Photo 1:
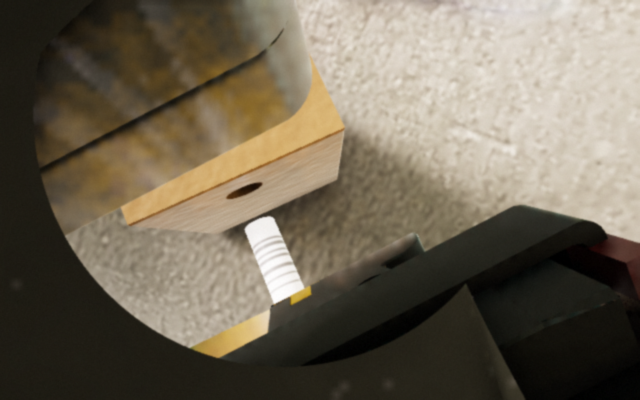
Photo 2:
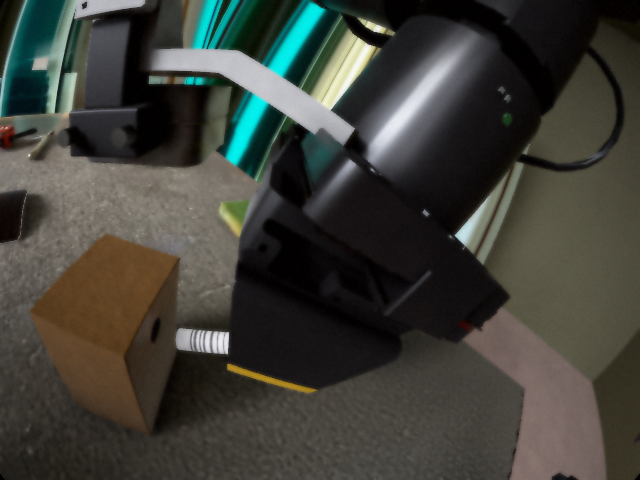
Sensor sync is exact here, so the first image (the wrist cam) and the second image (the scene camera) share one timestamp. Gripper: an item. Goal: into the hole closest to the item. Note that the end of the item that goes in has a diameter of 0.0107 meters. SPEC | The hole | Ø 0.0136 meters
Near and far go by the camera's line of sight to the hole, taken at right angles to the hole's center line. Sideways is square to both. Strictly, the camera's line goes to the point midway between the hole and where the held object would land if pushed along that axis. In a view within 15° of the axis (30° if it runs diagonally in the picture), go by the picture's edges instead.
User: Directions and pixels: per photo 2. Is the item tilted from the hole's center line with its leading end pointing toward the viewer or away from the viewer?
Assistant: away

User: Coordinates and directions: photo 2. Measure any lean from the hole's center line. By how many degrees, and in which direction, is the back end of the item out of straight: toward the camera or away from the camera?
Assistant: 10.5°, toward the camera

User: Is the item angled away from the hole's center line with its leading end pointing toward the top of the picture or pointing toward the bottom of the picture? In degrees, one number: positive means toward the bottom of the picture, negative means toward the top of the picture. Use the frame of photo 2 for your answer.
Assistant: +9.7

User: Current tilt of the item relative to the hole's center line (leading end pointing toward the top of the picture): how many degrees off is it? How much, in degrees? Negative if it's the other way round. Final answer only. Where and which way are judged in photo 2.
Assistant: -9.7

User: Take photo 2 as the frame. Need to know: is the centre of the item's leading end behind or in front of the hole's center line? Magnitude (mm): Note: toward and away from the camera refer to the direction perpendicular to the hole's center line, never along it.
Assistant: behind, 1 mm
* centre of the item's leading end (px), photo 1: (259, 224)
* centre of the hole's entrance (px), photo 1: (244, 190)
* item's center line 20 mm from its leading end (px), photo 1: (281, 276)
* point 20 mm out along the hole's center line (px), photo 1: (267, 242)
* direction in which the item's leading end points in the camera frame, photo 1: [-0.42, -0.84, 0.35]
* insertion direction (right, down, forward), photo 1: [-0.41, -0.90, 0.12]
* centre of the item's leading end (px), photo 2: (179, 338)
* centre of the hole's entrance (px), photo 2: (155, 330)
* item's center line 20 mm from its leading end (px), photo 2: (217, 342)
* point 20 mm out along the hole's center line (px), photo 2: (192, 341)
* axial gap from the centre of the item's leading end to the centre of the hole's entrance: 13 mm
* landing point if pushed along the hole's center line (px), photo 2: (155, 331)
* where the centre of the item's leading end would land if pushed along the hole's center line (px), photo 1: (245, 191)
